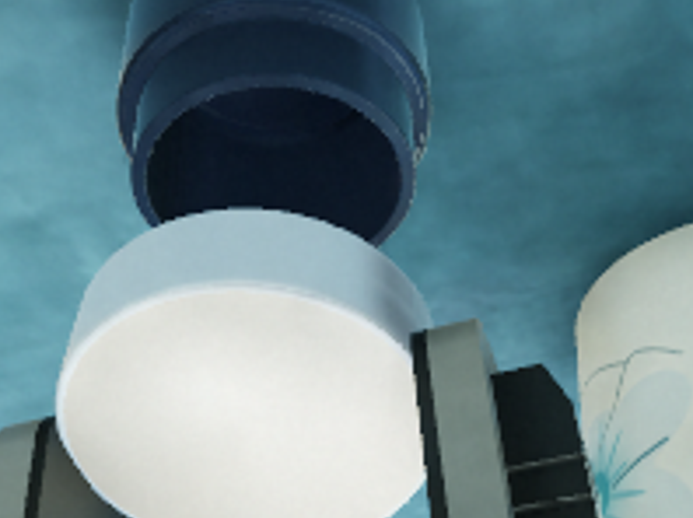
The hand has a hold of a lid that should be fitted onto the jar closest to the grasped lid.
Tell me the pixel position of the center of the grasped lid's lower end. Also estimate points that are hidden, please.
[256, 355]
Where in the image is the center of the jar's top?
[273, 187]
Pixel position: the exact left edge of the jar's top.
[128, 183]
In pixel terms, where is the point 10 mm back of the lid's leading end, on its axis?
[249, 419]
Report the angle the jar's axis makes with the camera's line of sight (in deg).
45°
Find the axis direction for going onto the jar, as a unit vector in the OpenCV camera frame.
[-0.01, -0.78, 0.63]
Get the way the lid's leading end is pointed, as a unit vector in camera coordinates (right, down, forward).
[0.04, -0.65, 0.76]
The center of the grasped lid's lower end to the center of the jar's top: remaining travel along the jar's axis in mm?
26.6 mm
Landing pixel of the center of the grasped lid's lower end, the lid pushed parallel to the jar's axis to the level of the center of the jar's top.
[260, 186]
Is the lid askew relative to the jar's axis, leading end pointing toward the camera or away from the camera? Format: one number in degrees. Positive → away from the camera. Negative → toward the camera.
10
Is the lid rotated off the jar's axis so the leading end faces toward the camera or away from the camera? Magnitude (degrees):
away, 10°
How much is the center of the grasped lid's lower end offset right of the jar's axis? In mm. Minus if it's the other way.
-1.7
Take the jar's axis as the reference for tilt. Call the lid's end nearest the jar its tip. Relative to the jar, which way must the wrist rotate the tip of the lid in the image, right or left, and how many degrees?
Left, 3 degrees
